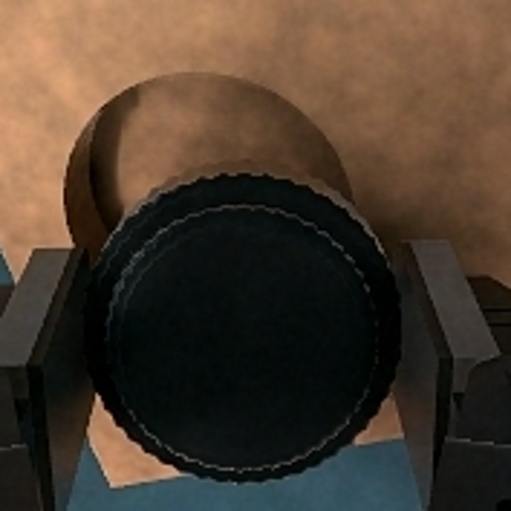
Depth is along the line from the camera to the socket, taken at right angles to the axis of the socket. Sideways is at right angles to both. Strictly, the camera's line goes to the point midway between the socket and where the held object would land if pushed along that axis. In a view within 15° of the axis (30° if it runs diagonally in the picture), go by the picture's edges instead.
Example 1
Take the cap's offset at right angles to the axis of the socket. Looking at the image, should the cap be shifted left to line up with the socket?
Yes

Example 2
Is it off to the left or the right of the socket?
right

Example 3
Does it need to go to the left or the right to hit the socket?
left

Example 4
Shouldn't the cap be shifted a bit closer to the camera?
Yes

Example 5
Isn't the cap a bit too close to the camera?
No

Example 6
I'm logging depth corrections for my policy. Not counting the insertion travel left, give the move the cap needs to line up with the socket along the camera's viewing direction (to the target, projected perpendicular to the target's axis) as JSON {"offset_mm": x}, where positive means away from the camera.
{"offset_mm": -6.0}

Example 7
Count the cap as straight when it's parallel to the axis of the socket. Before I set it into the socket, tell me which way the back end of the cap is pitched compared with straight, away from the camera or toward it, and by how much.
Toward the camera by 18°

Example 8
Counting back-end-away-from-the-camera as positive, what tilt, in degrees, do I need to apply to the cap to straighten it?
18 degrees

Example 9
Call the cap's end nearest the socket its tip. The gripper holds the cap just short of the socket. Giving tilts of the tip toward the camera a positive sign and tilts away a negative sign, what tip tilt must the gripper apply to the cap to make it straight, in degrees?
+18°

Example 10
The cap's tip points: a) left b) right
a

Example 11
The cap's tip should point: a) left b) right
b
